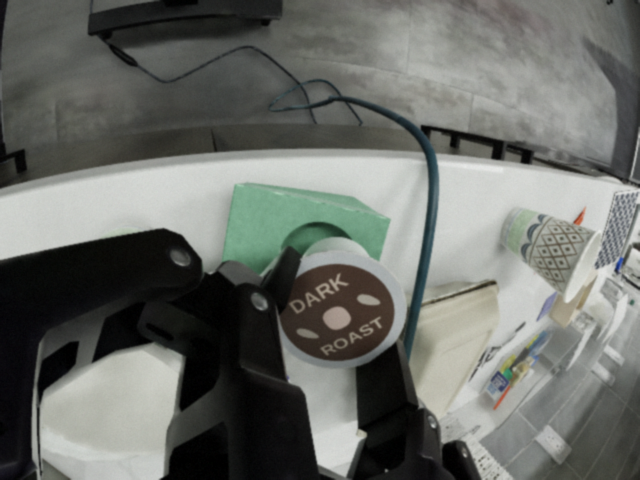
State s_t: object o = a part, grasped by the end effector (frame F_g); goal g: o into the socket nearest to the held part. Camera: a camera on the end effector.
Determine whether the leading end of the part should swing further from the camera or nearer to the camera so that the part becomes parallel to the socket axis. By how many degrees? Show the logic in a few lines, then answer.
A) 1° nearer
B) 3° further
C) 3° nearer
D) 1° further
Leading end at (336, 271)
30 mm back along its center line: (336, 299)
If it were straight, that would be at (343, 294)
The difference has a component of 3.8 px further from the camera
At about 2.22 px/mm, that's 3.8 / 2.22 = 1.7 mm
Its rear end leans asin(1.7 / 30) = 3° that way, so its leading end points nearer to the camera
=> B
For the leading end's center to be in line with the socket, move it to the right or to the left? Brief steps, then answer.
Leading end at (336, 271), socket at (318, 261)
Gap along the axis ≈ 9.9 mm
Pushed straight in, it lands at (334, 265)
Its miss has a component of 14.8 px to the right
Scale that way ≈ 1.87 px/mm
Offset = 14.8 / 1.87 = 7.9 mm
=> Left
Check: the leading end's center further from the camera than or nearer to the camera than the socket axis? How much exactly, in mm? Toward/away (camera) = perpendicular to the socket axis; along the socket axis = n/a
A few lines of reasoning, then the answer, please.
Leading end at (336, 271), socket at (318, 261)
Gap along the axis ≈ 9.9 mm
Pushed straight in, it lands at (334, 265)
Its miss has a component of 8.0 px further from the camera
Scale that way ≈ 1.78 px/mm
Offset = 8.0 / 1.78 = 4.5 mm
=> 4.5 mm further
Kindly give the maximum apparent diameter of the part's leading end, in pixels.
73
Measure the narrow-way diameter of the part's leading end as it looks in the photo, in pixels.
66
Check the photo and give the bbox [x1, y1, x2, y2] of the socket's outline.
[278, 221, 357, 297]
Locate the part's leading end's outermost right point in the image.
(372, 264)
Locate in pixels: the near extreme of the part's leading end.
(328, 236)
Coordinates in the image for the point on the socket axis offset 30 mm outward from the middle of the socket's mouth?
(320, 280)
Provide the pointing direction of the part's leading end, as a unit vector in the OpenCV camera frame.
[0.05, -0.28, 0.96]
